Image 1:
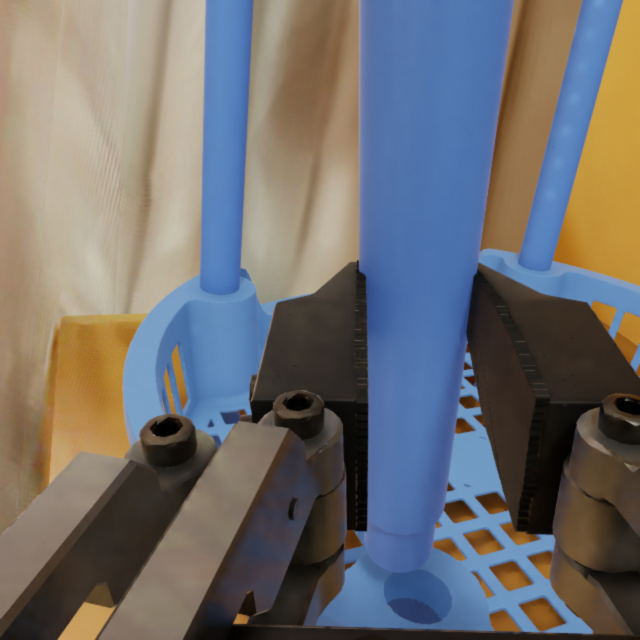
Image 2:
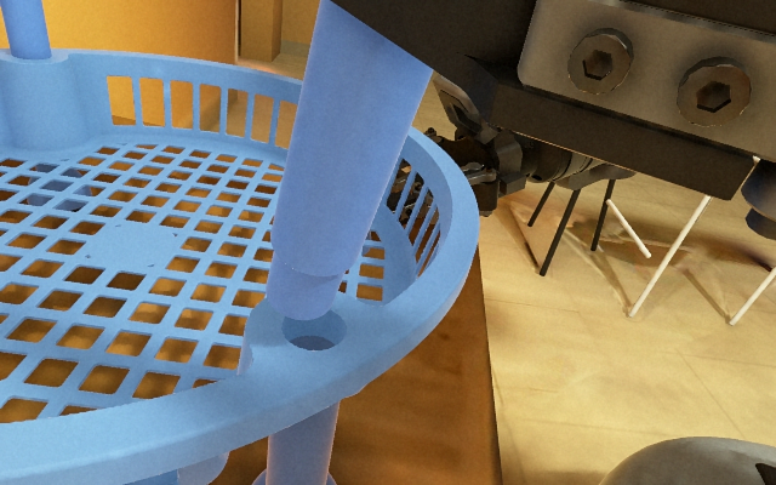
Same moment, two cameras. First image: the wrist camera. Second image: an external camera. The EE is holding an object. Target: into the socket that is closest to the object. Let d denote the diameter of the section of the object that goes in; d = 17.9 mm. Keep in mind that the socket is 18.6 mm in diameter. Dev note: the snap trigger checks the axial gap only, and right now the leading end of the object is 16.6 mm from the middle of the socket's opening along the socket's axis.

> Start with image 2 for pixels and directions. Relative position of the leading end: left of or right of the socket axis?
Left

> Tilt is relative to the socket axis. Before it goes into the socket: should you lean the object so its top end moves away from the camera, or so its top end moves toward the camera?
away

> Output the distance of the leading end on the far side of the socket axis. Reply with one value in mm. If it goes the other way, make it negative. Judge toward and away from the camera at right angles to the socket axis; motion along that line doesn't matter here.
-6.2

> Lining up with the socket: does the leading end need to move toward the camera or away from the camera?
Away

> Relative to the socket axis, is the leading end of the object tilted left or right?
Left

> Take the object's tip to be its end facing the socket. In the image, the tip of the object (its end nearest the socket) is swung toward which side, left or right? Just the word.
left
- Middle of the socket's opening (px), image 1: (417, 594)
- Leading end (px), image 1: (398, 543)
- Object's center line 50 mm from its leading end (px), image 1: (407, 413)
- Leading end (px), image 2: (299, 294)
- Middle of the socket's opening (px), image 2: (314, 327)
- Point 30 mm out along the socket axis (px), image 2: (324, 240)
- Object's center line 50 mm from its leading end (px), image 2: (347, 137)
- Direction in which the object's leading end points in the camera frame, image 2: [-0.31, 0.68, 0.67]
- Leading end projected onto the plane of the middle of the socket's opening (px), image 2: (295, 340)
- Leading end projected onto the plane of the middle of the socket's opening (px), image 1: (389, 588)
